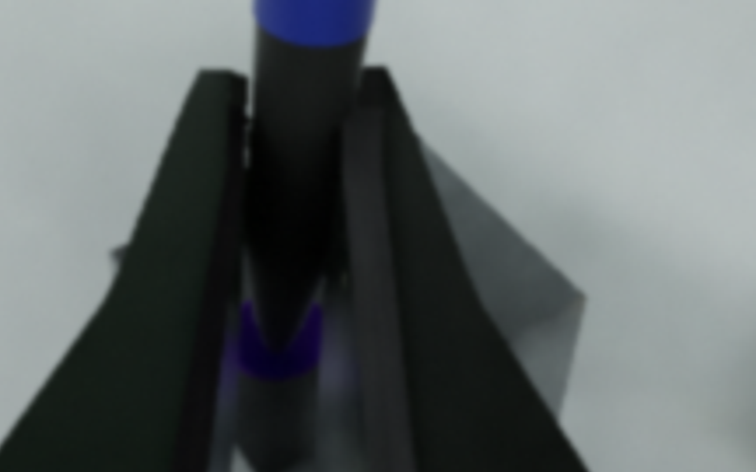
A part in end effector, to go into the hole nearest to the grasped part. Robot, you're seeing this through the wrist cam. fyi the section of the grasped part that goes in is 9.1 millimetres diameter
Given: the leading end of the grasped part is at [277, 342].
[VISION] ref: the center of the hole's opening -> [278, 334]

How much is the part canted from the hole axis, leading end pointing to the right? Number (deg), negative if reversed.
-5
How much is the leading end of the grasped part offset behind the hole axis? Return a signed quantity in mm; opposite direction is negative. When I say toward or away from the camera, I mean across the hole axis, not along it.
-1.6
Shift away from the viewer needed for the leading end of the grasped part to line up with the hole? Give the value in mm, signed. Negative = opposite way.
1.6
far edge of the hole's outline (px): [278, 295]
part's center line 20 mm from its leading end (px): [292, 206]
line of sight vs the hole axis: 38°
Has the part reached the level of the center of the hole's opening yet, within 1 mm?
yes
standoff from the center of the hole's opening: 0.7 mm
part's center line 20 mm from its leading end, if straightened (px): [275, 207]
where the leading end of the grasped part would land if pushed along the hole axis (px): [277, 346]
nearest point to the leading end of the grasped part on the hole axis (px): [278, 330]
